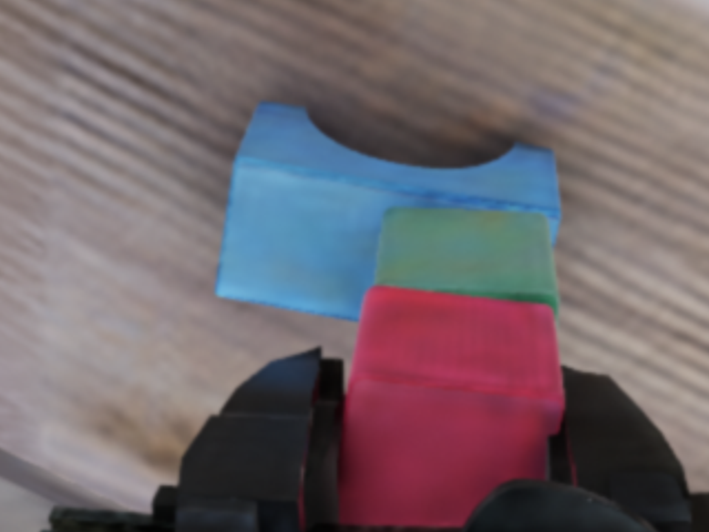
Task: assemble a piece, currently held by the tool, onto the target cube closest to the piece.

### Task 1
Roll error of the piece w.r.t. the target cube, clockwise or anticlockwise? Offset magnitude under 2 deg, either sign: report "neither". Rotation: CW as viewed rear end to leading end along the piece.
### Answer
clockwise
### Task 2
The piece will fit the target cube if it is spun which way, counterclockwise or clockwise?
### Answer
counterclockwise
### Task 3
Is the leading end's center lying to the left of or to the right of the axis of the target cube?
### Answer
left
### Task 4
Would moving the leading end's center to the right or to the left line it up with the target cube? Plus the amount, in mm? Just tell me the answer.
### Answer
right, 2.5 mm
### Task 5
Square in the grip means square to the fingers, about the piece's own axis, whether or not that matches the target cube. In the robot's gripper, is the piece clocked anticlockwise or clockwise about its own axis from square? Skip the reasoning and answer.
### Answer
clockwise
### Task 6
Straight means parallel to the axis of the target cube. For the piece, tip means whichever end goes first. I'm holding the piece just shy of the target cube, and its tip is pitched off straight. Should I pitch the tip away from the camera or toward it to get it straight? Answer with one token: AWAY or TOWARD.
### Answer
TOWARD
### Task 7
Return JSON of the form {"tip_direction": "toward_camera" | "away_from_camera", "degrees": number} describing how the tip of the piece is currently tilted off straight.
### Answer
{"tip_direction": "away_from_camera", "degrees": 3.6}
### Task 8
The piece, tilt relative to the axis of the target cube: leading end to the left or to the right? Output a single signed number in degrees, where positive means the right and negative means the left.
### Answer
-0.7
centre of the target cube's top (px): (462, 368)
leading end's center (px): (446, 374)
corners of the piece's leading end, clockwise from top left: (366, 276), (555, 302), (522, 464), (343, 441)
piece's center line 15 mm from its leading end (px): (446, 423)
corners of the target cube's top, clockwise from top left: (370, 284), (561, 292), (548, 445), (369, 438)
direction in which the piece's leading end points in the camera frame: [-0.02, -0.21, 0.98]
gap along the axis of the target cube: 1.6 mm
